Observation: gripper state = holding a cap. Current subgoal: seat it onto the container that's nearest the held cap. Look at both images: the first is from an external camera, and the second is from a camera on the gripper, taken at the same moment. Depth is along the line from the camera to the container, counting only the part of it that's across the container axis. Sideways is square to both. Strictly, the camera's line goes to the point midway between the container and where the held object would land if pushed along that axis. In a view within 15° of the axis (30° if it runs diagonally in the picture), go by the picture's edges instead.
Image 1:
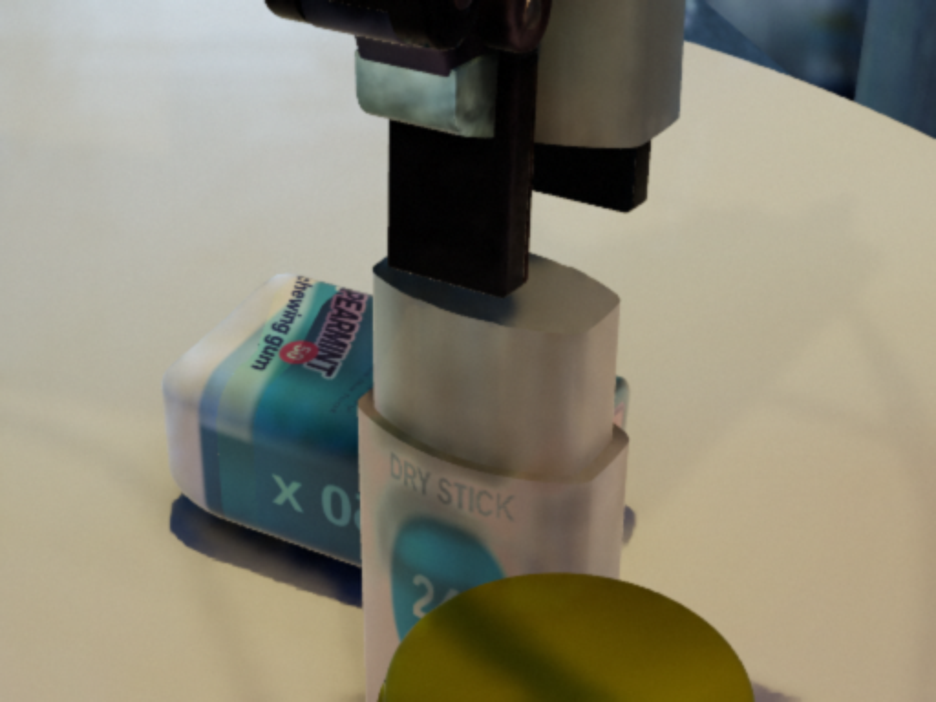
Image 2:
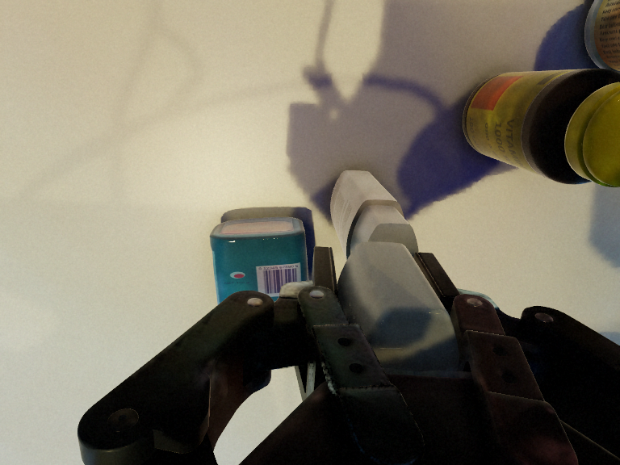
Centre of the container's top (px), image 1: (494, 282)
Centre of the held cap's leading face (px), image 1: (531, 105)
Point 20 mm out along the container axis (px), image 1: (497, 166)
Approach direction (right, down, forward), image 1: [-0.01, 0.87, 0.50]
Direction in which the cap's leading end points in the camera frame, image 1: [0.00, 0.87, 0.49]
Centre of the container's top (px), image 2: (389, 267)
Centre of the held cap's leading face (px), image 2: (374, 299)
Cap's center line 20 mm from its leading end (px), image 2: (386, 332)
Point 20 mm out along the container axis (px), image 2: (401, 290)
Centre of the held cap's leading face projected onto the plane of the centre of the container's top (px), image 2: (362, 269)
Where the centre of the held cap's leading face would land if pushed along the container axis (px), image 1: (526, 253)
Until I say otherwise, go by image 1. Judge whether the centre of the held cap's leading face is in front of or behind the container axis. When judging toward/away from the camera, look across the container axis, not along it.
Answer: Behind
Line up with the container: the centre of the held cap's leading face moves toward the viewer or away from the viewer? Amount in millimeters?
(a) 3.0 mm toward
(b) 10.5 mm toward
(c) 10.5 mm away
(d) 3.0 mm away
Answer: b
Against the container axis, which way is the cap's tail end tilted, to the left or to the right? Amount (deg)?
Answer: 1° left
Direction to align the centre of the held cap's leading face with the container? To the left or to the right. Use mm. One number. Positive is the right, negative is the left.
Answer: -5.0
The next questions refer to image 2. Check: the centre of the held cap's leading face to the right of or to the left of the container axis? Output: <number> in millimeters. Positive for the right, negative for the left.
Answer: -10.6
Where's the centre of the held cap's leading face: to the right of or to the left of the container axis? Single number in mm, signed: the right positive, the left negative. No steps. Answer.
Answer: -10.6
